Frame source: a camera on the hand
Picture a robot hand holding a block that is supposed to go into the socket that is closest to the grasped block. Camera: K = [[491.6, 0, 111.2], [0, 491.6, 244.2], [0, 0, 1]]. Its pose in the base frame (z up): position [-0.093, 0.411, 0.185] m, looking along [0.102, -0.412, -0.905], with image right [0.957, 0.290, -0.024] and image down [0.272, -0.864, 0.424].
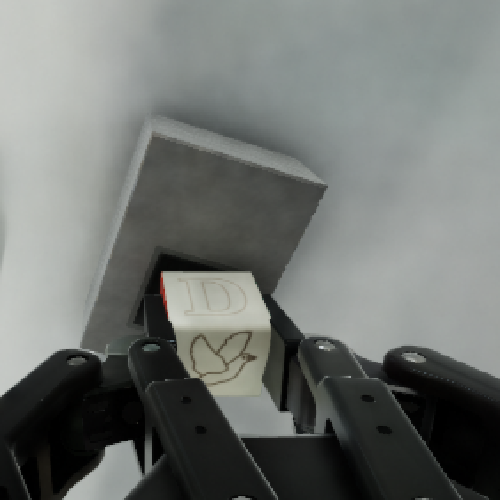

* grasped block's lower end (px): (201, 305)
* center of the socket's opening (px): (187, 300)
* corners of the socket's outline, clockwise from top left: (160, 251), (246, 276), (213, 345), (132, 323)
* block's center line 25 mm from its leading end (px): (214, 353)
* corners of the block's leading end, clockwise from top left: (160, 270), (251, 270), (239, 337), (156, 337)
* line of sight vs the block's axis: 38°
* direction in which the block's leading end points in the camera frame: [0.00, -0.50, 0.87]
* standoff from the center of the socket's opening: 1.7 mm
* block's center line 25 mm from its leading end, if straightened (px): (213, 348)
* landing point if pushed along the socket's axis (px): (201, 302)
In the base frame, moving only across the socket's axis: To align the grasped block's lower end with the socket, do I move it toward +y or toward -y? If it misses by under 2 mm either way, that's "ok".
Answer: ok
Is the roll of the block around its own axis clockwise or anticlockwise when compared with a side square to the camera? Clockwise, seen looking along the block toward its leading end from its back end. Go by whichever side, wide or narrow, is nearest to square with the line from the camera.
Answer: clockwise
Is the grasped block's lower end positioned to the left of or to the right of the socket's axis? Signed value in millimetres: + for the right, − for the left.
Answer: 4.5
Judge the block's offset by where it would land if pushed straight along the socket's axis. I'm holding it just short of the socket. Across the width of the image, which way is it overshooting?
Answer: To the right.
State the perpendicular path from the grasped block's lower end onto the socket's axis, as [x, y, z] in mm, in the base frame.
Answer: [-4.9, -0.7, 0.0]
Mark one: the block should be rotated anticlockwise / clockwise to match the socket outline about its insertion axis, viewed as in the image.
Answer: clockwise
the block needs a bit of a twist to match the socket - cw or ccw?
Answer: cw
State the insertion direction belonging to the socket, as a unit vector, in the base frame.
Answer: [0.00, 0.00, -1.00]
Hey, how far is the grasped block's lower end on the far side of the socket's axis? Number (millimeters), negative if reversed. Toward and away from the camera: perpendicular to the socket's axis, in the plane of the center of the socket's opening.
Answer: 2.0
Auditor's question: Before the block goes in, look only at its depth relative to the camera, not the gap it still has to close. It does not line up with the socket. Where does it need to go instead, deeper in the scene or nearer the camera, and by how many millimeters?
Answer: Nearer the camera, 2.0 mm
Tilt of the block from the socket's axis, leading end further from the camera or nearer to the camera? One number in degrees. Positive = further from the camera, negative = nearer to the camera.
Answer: -5
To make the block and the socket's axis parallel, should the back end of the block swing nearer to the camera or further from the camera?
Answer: nearer
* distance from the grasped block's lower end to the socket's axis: 4.9 mm
